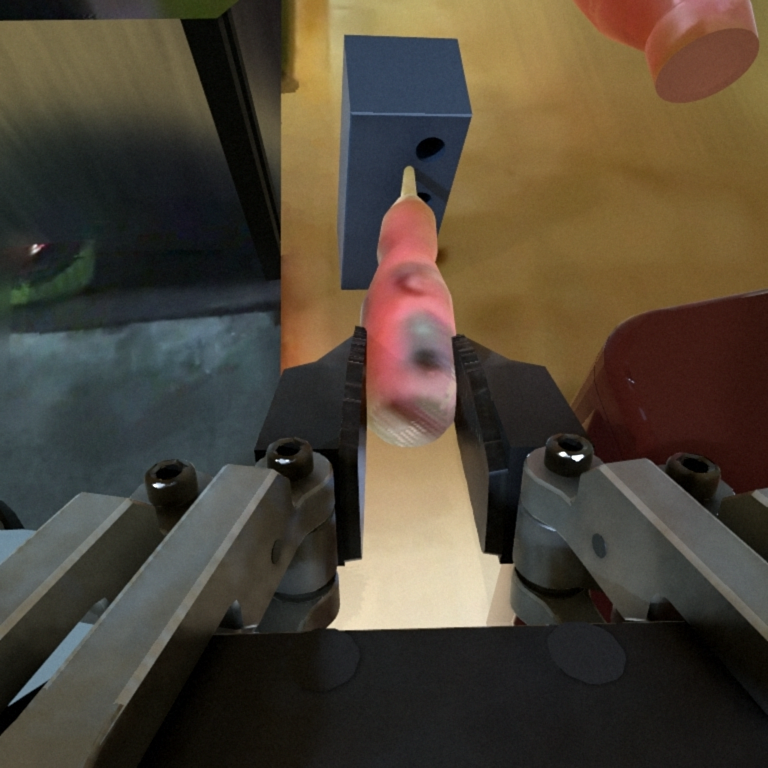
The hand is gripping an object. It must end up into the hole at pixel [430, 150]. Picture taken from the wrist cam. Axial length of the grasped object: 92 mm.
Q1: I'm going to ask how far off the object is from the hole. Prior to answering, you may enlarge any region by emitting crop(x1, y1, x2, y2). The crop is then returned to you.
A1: crop(340, 140, 490, 290)
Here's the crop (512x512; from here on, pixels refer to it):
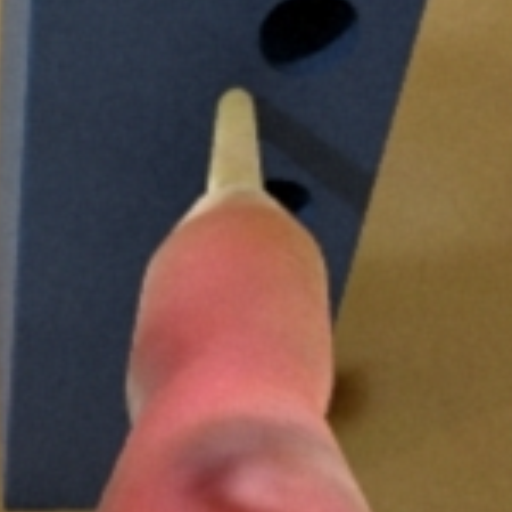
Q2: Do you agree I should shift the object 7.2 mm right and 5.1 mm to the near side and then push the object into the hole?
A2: No. Swing the object's tail end 3 degrees right and 15 degrees to the far side, pivoting on its leading end. Then make that move, and push it straight in.
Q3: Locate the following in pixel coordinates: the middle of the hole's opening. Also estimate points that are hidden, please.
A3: (309, 34)
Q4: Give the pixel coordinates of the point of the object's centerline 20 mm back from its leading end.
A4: (238, 246)
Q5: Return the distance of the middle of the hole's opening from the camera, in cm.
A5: 18.3 cm
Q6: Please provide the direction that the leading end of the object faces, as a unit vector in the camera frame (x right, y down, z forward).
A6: [0.01, -0.79, 0.62]
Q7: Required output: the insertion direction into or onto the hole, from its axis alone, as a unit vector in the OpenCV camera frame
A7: [-0.08, -0.91, 0.40]
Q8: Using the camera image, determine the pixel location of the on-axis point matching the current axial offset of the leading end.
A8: (311, 49)
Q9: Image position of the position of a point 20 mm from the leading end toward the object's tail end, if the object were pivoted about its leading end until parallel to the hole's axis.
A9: (259, 292)
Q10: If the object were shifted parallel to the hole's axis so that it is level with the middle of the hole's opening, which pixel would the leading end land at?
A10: (233, 93)
